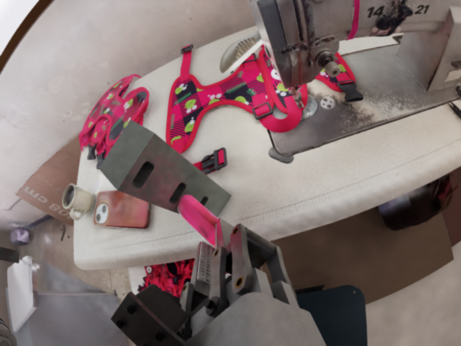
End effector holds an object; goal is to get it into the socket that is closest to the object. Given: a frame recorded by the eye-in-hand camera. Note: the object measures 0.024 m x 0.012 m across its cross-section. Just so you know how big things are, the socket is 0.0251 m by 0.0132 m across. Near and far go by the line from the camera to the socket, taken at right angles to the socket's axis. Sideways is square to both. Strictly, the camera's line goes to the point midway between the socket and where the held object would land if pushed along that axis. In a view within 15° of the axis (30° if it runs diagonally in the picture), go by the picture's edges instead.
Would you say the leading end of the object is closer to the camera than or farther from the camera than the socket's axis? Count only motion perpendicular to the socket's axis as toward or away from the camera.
farther

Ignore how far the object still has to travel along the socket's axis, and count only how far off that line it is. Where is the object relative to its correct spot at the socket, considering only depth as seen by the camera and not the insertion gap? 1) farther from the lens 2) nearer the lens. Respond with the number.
1

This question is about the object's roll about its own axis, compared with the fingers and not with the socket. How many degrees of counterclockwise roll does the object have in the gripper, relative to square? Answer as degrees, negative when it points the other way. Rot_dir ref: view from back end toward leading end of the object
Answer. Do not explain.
12

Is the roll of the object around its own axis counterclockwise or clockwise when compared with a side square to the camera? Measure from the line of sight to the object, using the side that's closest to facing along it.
counterclockwise

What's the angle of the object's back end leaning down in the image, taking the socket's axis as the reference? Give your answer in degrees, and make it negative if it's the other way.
5

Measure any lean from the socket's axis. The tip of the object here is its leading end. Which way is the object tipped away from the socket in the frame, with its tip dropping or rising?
rising

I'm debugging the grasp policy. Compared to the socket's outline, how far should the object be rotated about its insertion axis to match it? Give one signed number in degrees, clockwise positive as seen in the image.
25°

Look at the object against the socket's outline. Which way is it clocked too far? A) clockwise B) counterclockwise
B
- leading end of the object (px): [182, 201]
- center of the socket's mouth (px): [177, 193]
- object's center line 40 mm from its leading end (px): [206, 224]
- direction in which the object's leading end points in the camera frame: [-0.72, -0.50, 0.48]
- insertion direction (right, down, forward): [-0.77, -0.43, 0.46]
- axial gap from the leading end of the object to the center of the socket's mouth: 5 mm
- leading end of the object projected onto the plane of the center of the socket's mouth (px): [179, 199]
